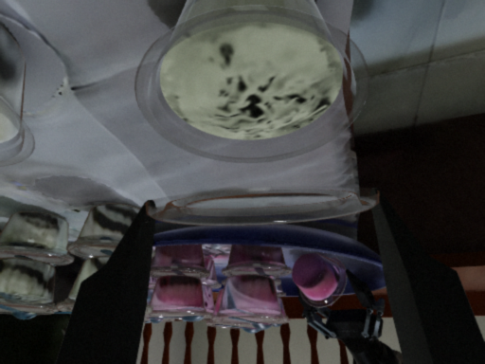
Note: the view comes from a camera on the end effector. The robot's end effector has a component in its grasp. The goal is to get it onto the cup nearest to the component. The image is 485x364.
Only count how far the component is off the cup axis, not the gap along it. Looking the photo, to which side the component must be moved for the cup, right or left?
Left

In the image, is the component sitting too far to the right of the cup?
Yes

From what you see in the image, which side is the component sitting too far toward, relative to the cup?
The right

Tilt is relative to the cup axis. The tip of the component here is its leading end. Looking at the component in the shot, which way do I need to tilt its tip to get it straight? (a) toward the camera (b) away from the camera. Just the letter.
b

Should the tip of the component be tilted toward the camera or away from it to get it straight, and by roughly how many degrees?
Away from the camera, 27°

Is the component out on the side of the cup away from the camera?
Yes

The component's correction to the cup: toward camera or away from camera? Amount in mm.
Toward camera, 16.2 mm.

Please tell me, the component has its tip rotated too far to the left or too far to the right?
Too far to the left.

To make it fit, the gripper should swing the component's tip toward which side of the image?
Right

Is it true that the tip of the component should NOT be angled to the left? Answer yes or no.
yes
